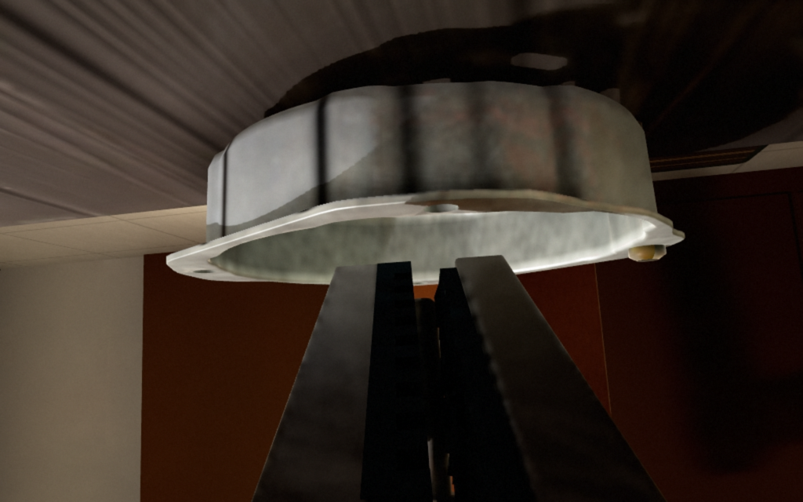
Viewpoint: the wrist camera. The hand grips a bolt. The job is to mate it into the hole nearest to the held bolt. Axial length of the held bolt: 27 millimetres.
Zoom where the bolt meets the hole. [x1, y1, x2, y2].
[190, 2, 690, 502]
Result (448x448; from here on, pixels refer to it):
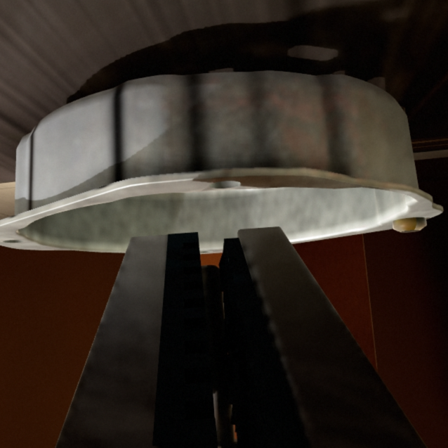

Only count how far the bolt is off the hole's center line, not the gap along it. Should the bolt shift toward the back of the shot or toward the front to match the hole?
Toward the front

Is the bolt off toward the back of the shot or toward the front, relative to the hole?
Toward the back

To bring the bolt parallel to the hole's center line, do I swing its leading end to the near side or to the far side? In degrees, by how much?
Near side, 5 deg

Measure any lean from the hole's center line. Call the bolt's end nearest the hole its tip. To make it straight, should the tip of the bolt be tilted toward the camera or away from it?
The tip should be tilted 5° toward the camera.
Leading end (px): (206, 266)
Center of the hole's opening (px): (225, 184)
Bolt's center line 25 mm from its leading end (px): (220, 444)
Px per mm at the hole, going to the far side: 1.5
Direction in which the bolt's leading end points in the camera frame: [-0.07, -0.97, 0.25]
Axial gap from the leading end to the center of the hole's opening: 11.6 mm
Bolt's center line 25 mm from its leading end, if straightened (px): (217, 441)
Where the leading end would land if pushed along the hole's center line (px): (202, 191)
